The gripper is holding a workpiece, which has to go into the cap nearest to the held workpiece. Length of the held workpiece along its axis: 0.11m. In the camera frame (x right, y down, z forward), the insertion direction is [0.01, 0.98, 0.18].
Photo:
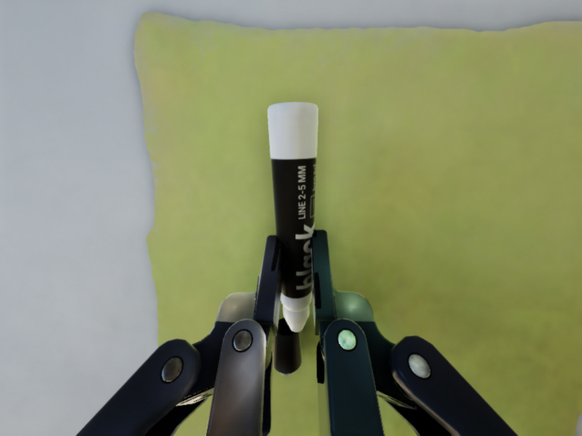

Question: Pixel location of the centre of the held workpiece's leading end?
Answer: (296, 325)
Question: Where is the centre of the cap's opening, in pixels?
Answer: (286, 326)
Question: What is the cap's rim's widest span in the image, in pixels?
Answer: 24 px
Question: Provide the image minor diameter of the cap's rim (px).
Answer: 18 px
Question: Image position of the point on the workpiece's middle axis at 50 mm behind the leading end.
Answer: (295, 249)
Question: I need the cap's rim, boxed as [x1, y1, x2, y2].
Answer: [274, 318, 298, 336]
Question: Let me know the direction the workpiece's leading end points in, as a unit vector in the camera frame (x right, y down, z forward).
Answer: [0.02, 0.93, 0.36]
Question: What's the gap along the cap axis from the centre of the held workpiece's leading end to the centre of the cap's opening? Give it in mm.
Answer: 5.1 mm
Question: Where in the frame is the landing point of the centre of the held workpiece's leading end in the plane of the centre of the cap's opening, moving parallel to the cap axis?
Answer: (296, 333)
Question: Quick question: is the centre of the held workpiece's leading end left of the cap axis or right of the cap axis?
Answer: right
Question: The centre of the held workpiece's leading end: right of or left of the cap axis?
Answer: right
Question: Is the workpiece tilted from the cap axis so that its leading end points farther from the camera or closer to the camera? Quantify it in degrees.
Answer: farther, 11°
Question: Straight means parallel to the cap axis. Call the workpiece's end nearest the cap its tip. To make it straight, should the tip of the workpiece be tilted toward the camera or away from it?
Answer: The tip should be tilted 11° toward the camera.
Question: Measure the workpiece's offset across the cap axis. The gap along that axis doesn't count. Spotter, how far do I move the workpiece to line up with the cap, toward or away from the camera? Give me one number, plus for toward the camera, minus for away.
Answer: -5.7 mm
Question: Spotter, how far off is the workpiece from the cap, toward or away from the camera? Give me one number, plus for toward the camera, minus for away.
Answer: +5.7 mm
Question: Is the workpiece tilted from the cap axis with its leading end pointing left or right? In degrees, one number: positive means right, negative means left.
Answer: 1
